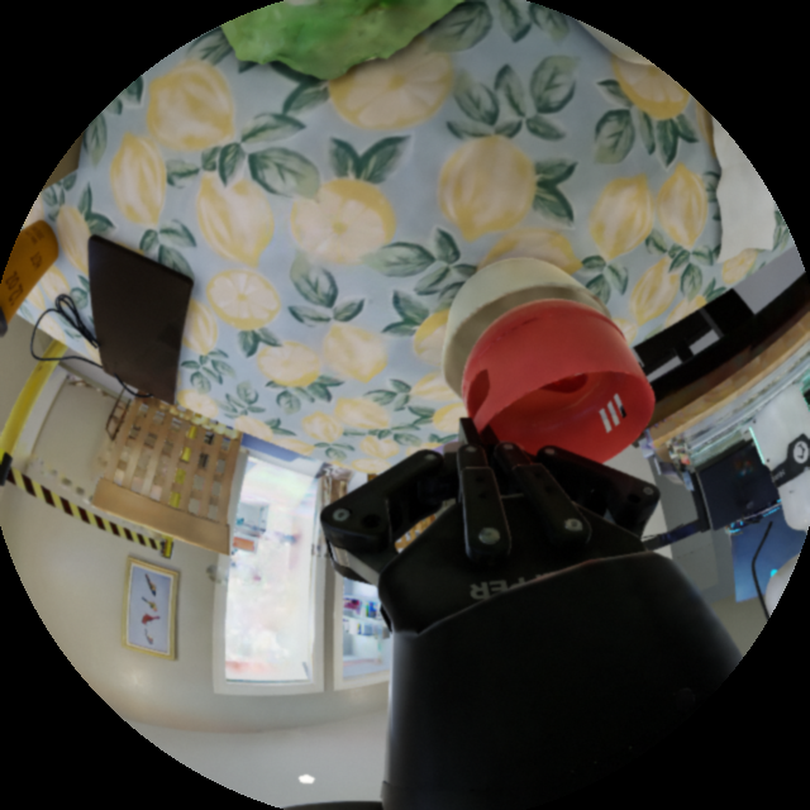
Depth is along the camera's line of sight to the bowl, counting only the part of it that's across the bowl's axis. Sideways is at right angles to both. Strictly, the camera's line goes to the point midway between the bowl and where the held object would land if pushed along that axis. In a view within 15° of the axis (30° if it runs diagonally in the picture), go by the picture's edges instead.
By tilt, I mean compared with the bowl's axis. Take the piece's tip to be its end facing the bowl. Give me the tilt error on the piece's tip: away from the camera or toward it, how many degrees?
Away from the camera, 5°

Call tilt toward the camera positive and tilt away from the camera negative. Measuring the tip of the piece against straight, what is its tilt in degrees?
-5°

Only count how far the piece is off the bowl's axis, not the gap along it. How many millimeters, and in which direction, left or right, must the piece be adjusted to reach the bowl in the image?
5.5 mm, left

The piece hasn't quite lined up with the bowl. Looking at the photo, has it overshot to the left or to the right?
It has overshot to the right.

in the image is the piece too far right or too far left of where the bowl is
too far right

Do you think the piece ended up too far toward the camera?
Yes

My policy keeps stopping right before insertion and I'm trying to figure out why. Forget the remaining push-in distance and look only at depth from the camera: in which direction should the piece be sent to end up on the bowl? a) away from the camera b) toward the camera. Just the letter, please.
a

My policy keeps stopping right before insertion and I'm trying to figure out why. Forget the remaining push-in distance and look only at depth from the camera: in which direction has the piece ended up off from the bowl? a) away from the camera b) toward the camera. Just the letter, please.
b
